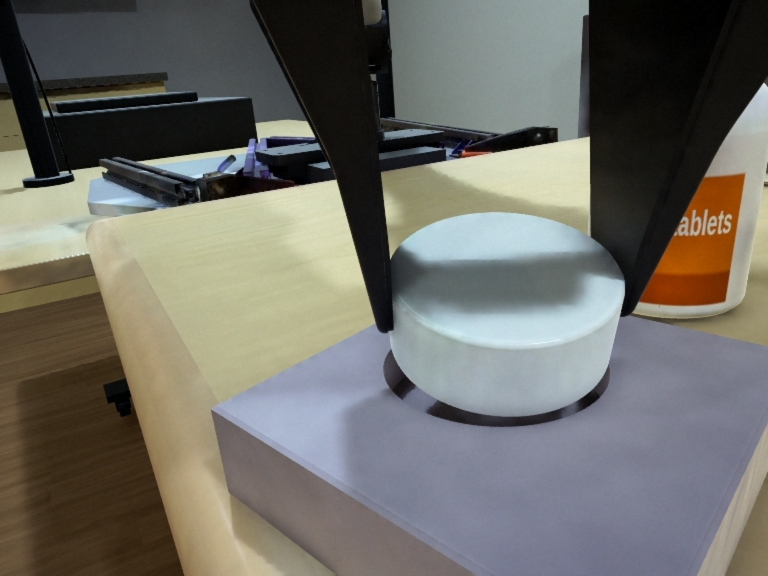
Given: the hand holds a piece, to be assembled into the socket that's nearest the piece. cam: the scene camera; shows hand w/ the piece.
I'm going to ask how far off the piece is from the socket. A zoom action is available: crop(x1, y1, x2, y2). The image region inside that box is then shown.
crop(270, 70, 740, 540)
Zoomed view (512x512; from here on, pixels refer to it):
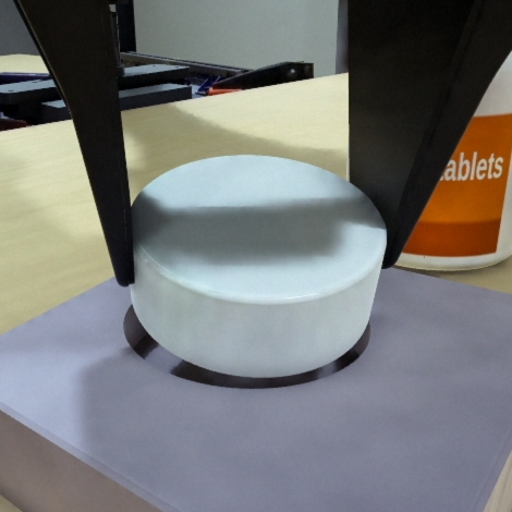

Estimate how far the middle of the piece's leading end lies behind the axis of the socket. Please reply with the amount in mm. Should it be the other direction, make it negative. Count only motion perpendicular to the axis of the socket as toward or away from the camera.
-0.2

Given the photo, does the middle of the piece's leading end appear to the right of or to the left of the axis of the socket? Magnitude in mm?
right, 0.9 mm

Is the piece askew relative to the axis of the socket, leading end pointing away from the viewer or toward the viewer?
away

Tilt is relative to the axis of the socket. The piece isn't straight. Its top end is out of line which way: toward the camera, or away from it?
toward

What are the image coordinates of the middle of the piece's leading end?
(246,288)

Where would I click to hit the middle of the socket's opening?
(242,318)

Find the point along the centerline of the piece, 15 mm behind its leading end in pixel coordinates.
(252,224)

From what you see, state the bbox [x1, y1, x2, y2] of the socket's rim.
[123, 268, 370, 388]

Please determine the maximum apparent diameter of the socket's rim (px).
247 px

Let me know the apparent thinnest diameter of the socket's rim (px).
120 px

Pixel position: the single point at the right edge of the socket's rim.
(368,320)

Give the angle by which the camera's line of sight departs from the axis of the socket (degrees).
61°

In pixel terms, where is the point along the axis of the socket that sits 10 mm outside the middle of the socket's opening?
(242,271)

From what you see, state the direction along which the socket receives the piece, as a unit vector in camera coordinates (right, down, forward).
[0.07, 0.93, 0.36]

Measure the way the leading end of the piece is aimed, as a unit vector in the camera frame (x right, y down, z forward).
[0.05, 0.80, 0.59]

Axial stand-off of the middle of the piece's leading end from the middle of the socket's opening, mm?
6.5 mm

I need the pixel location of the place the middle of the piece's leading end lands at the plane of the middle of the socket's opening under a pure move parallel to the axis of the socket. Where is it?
(246,318)

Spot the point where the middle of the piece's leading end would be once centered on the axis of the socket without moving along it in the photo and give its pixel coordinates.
(242,287)

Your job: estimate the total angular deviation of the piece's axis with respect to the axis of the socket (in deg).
15°
